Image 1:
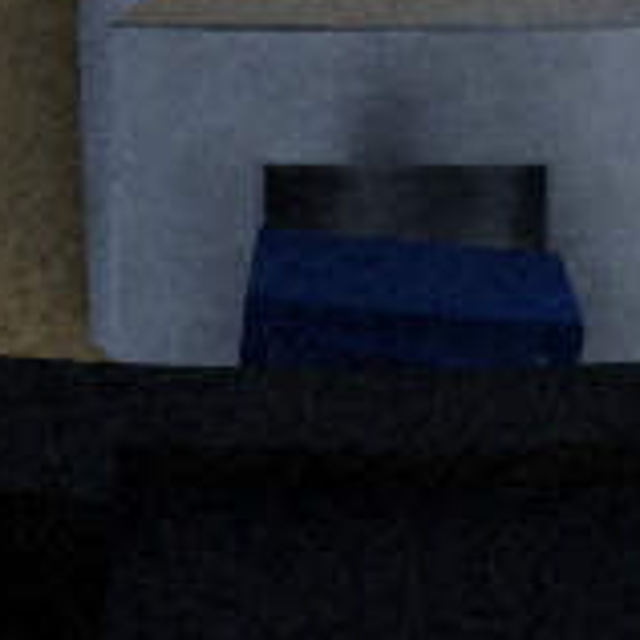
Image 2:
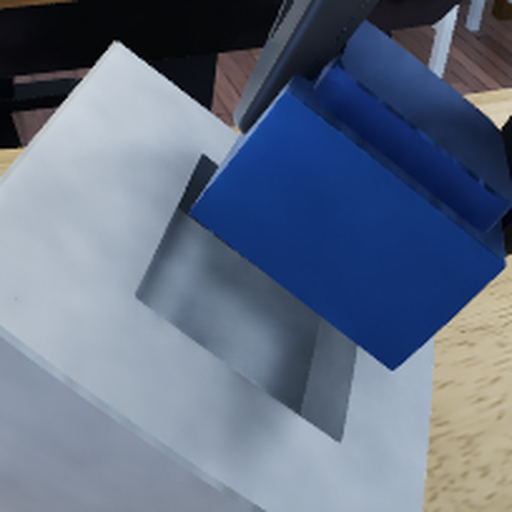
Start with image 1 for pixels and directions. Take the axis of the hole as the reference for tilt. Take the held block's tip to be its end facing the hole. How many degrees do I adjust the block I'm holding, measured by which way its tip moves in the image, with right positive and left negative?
4°
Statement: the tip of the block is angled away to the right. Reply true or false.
false
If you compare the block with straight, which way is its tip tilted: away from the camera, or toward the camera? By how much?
Toward the camera, 5 degrees
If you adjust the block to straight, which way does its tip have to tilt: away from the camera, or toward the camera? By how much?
Away from the camera, 5 degrees
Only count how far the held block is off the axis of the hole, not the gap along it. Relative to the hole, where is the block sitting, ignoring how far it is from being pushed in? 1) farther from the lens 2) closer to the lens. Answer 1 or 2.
1
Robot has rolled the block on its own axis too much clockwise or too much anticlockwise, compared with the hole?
clockwise
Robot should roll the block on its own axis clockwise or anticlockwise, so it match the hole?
anticlockwise
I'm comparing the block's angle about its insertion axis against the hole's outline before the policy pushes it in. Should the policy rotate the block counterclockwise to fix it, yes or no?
Yes.
